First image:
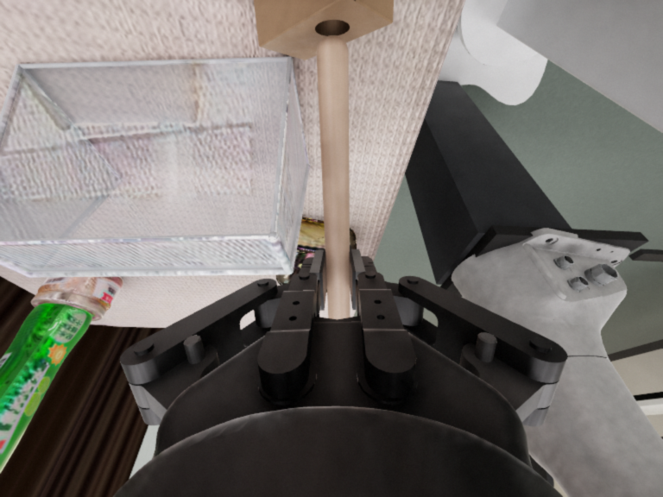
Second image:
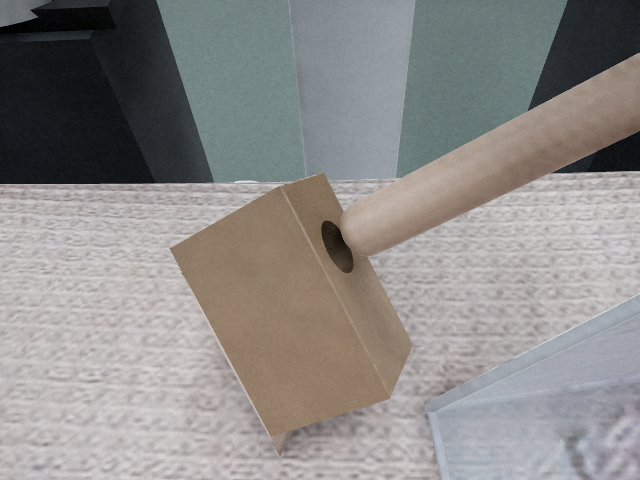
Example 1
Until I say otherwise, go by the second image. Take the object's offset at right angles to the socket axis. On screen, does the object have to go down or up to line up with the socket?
Down
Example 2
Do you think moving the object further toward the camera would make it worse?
Yes
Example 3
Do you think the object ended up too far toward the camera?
Yes
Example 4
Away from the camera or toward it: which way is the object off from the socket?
toward
